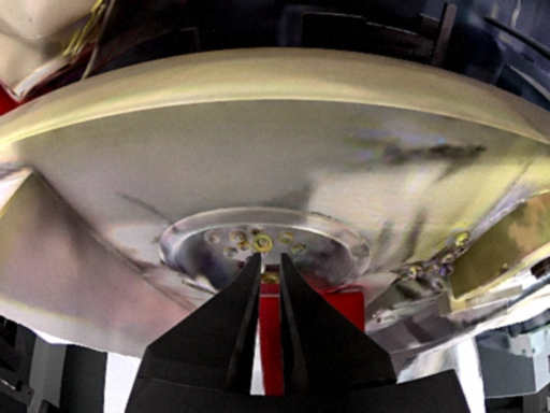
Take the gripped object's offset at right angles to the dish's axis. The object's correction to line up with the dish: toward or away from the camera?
Away
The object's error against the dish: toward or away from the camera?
Toward
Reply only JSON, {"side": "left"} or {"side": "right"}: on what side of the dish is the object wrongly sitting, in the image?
{"side": "right"}
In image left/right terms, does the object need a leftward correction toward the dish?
Yes
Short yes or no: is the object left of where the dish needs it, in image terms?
No
